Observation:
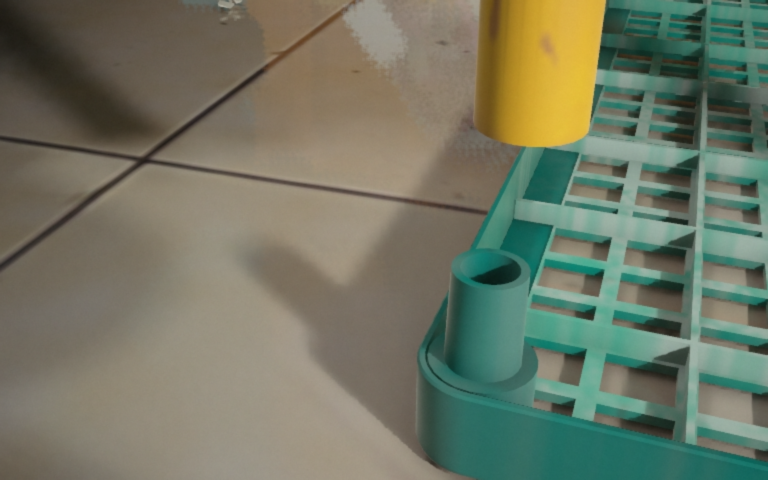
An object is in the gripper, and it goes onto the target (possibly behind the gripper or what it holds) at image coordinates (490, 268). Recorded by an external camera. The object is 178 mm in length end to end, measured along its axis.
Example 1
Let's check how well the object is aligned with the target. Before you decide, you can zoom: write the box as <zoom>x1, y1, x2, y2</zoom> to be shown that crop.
<zoom>300, 0, 750, 450</zoom>
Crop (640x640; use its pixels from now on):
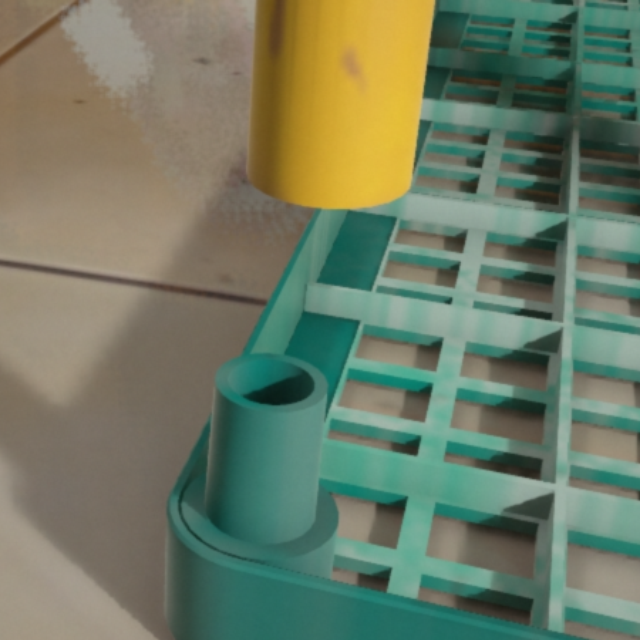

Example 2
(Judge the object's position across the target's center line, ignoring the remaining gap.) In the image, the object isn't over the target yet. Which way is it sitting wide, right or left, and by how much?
Right, 5 mm

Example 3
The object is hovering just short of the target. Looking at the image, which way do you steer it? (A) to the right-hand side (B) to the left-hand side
B

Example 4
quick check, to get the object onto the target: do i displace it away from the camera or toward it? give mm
away from the camera, 5 mm

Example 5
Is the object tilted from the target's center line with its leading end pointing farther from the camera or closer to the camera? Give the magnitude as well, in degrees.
Farther, 1°
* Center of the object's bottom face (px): (328, 175)
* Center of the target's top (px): (271, 381)
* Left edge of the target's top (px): (214, 375)
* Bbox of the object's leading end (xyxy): [246, 145, 411, 209]
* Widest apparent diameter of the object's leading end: 166 px
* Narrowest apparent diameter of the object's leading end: 63 px
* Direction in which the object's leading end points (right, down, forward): [0.00, 0.86, 0.51]
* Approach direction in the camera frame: [-0.01, 0.87, 0.50]

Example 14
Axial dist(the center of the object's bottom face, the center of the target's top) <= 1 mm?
No
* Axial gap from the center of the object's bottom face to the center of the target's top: 33 mm
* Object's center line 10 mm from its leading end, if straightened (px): (336, 94)
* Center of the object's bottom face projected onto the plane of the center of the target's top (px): (303, 406)
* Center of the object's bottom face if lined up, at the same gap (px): (291, 156)
